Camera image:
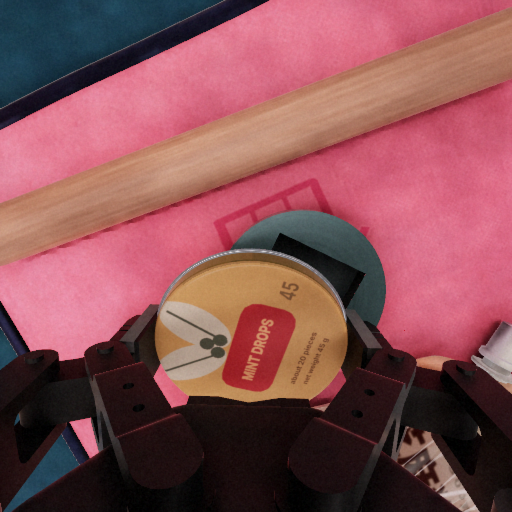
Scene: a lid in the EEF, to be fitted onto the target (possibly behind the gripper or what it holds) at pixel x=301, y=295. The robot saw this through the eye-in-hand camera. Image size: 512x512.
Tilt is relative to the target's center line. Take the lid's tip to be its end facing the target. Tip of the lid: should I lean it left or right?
Left.
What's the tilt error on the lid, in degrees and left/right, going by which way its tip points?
2° right
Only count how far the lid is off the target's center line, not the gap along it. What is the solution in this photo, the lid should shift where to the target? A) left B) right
B
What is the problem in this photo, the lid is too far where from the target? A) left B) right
A
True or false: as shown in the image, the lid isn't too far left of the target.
False
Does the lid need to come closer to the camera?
Yes.
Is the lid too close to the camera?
No.
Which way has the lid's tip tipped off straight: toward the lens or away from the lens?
Toward the lens, by 14°.
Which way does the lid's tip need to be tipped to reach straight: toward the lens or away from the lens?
Away from the lens, by 14°.
